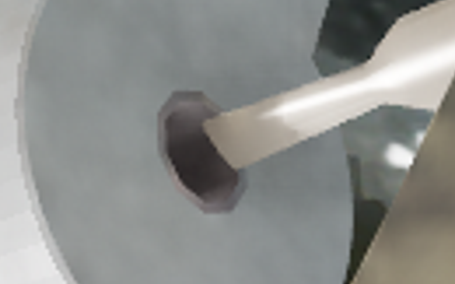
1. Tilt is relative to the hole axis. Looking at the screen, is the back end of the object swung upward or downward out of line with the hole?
upward
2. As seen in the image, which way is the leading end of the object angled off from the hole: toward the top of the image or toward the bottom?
bottom
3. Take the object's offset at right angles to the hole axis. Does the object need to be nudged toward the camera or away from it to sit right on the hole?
Away from it
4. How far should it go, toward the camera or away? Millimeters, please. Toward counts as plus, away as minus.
-2 mm
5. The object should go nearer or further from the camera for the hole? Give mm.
Further, 2 mm.
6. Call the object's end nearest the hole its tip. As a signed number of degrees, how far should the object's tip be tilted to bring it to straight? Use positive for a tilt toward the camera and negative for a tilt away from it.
-5.7°
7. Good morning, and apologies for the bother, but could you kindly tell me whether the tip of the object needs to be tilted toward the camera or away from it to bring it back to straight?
Away
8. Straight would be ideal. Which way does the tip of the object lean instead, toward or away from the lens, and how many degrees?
Toward the lens, 5.7°
